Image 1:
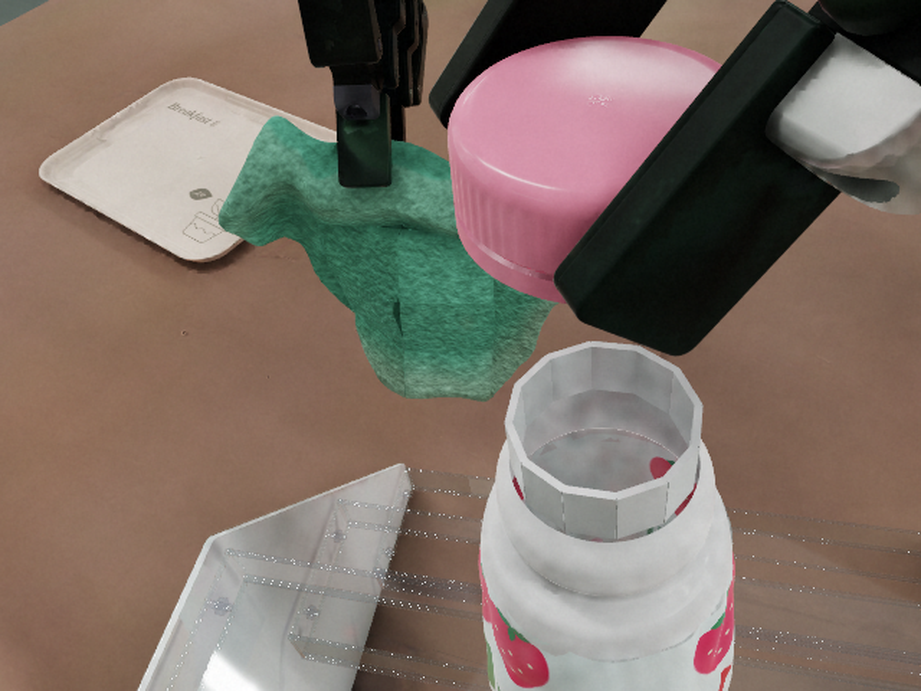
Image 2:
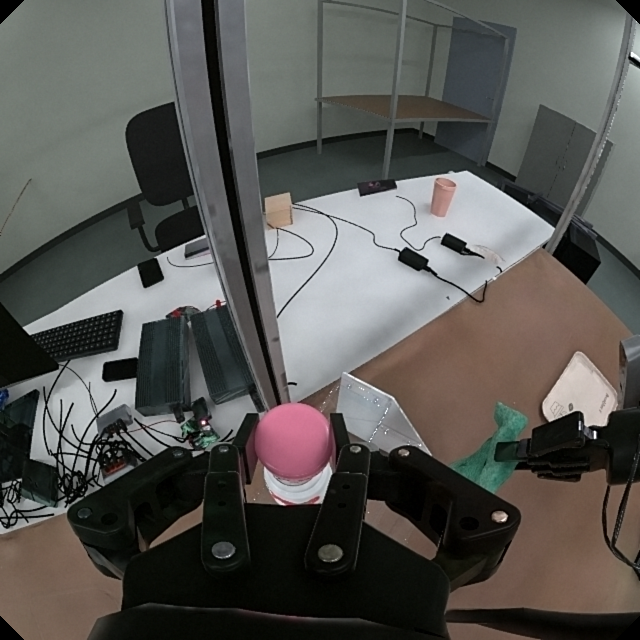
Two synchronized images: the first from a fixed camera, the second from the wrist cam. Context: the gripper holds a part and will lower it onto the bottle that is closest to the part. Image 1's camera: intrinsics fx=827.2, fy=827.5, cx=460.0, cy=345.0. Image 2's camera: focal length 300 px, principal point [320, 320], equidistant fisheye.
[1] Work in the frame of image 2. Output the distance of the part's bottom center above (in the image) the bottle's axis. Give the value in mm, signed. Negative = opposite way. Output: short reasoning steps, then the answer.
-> Bottom at [295, 445], bottle at [292, 458]
Gap along the axis ≈ 42.5 mm
Pushed straight on, it lands at [299, 461]
Its miss has a component of 2.2 px toward the bottom of the picture
Scale that way ≈ 1.42 px/mm
Offset = 2.2 / 1.42 = 1.5 mm
So: -1.5
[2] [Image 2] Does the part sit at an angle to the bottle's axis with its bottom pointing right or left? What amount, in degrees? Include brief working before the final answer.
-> Bottom at [295, 445]
10 mm back along its center line: [294, 441]
If it were straight, that would be at [293, 440]
The difference has a component of 0.2 px right
At about 1.97 px/mm, that's 0.2 / 1.97 = 0.1 mm
Its top leans asin(0.1 / 10) = 1° that way, so its bottom points left
So: left, 1°
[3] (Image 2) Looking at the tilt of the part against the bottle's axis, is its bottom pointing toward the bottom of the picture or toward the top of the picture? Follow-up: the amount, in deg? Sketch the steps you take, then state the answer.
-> Bottom at [295, 445]
10 mm back along its center line: [294, 441]
If it were straight, that would be at [293, 440]
The difference has a component of 0.8 px toward the bottom of the picture
At about 1.86 px/mm, that's 0.8 / 1.86 = 0.4 mm
Its top leans asin(0.4 / 10) = 2° that way, so its bottom points toward the top of the picture
So: up, 2°
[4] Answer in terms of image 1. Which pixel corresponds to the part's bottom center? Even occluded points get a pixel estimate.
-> [596, 206]
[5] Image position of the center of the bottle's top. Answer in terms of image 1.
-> [602, 414]
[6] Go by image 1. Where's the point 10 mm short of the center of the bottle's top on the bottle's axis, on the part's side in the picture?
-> [602, 378]
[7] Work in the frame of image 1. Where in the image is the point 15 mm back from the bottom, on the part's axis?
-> [599, 113]
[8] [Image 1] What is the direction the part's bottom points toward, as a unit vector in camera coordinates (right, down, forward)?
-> [0.09, 0.68, 0.73]
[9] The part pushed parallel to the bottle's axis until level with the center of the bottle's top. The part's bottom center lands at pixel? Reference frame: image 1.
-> [598, 390]
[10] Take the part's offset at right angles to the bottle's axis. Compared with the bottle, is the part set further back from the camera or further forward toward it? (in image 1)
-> Further back
